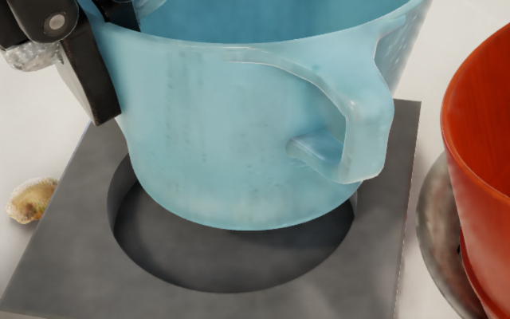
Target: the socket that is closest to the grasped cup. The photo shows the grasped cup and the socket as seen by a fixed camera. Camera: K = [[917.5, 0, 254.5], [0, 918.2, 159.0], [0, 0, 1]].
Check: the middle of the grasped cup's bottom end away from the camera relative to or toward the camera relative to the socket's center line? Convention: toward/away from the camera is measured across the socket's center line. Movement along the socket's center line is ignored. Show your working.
Lower end at [252, 157], socket at [231, 192]
Gap along the axis ≈ 9.1 mm
Pushed straight in, it lands at [253, 179]
Its miss has a component of 11.1 px away from the camera
Scale that way ≈ 2.47 px/mm
Offset = 11.1 / 2.47 = 4.5 mm
Final answer: Away
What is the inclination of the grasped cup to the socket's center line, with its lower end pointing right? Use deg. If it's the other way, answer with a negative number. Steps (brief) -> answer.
Lower end at [252, 157]
30 mm back along its center line: [249, 69]
If it were straight, that would be at [247, 78]
The difference has a component of 2.6 px right
At about 3.72 px/mm, that's 2.6 / 3.72 = 0.7 mm
Its rear end leans asin(0.7 / 30) = 1° that way, so its lower end points left
Final answer: -1
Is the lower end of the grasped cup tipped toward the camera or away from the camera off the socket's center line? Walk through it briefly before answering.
If it were straight, the grasped cup would be seen about 45° from end-on
It's seen about 53° from end-on
Its rear end leans 53 - 45 = 8° away from the camera, so its lower end points toward the camera
Final answer: Toward
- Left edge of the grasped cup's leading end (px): [136, 163]
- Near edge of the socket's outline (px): [237, 293]
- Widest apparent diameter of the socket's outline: 250 px
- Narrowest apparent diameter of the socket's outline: 184 px
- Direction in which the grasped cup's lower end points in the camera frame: [0.02, 0.80, 0.60]
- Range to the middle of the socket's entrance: 26.9 cm
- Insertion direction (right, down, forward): [0.04, 0.71, 0.71]
